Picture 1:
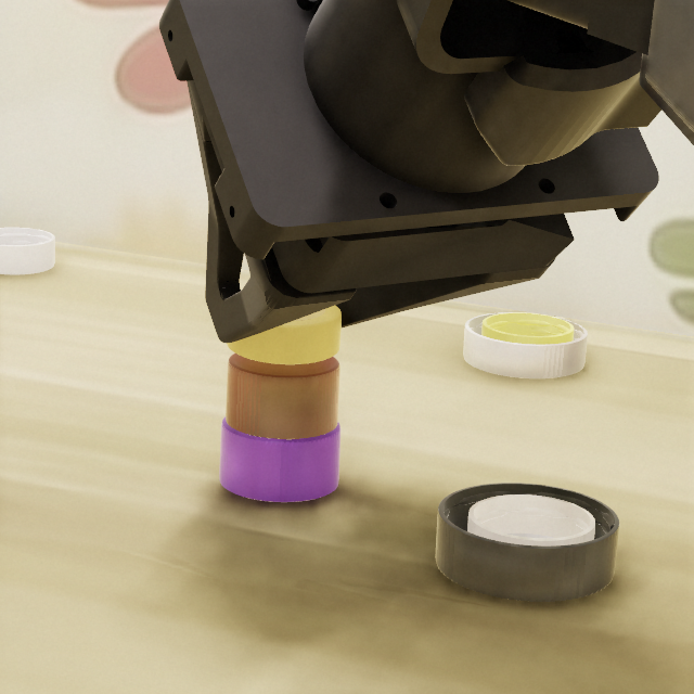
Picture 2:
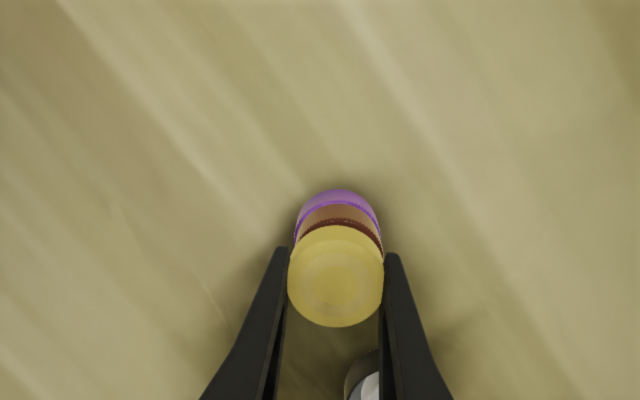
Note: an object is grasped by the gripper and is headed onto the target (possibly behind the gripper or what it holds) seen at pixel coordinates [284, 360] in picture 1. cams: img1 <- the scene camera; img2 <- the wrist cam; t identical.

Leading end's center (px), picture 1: [283, 345]
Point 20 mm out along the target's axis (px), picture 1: [286, 285]
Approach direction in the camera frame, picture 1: [-0.05, 0.96, 0.28]
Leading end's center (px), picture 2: [336, 268]
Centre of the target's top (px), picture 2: [338, 261]
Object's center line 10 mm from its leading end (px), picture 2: [335, 285]
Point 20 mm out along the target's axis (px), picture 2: [339, 290]
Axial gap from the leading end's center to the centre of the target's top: 4.3 mm
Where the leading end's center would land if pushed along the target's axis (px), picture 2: [336, 263]
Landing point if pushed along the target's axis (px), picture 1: [282, 360]

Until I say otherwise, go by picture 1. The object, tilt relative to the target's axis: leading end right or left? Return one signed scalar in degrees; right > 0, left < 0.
-1

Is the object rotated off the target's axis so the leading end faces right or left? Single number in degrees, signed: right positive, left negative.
-1

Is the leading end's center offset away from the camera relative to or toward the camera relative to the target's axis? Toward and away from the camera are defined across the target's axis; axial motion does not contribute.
Toward

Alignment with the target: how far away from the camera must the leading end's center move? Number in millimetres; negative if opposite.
0.9

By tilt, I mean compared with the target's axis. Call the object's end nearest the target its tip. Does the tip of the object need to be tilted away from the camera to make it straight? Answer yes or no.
no
